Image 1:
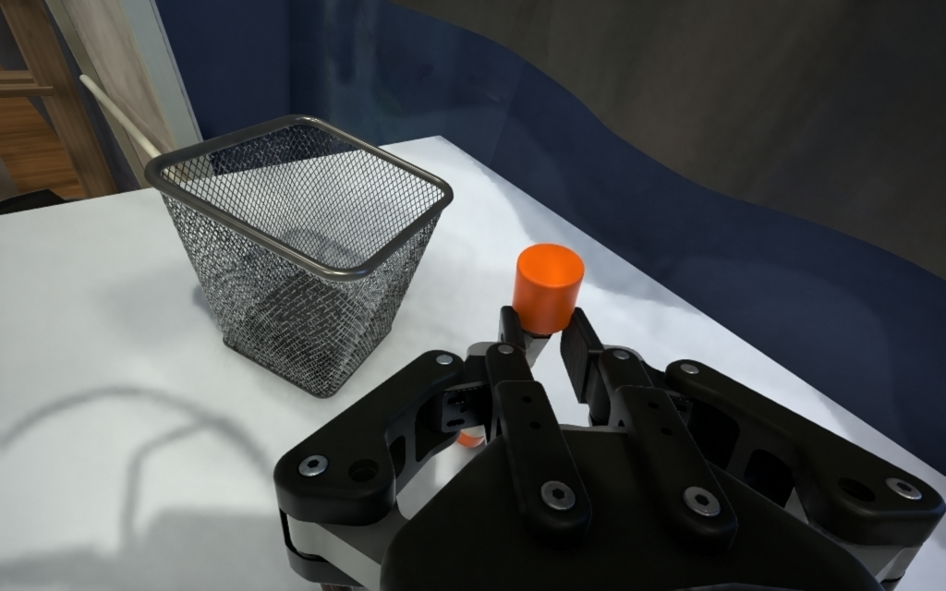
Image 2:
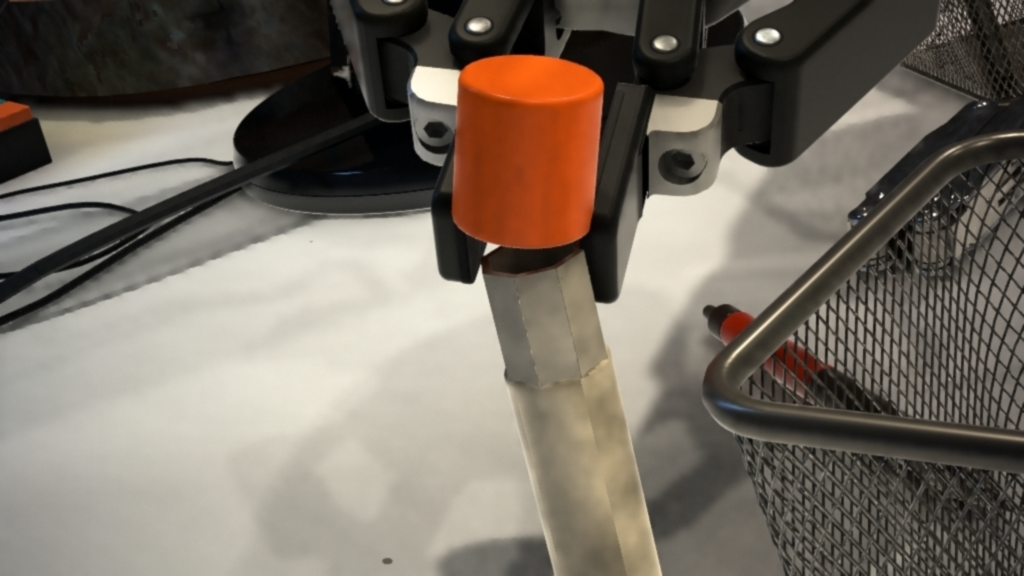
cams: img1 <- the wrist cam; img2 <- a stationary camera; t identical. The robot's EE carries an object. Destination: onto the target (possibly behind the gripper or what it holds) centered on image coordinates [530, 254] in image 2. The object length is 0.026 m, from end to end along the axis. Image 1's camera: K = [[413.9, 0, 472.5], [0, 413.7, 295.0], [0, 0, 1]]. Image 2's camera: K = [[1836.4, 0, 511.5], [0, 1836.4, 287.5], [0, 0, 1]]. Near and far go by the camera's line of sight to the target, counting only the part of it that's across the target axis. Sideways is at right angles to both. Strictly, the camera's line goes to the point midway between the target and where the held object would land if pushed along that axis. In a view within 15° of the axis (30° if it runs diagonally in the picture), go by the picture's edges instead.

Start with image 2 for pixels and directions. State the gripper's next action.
Swing the object's top 16° to the left and 3° away from the viewer, pivoting on its leading end. Then slide it straight on.
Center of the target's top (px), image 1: (534, 321)
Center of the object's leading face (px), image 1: (541, 312)
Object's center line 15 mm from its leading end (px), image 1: (546, 285)
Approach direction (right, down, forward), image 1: [-0.29, 0.69, 0.66]
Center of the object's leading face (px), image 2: (521, 221)
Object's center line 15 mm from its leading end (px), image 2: (527, 140)
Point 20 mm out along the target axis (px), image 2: (506, 147)
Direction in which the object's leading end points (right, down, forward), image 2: [-0.06, 0.90, 0.43]
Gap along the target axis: 6.1 mm
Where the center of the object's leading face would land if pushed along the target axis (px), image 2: (529, 253)
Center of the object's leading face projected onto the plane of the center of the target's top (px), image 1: (535, 322)
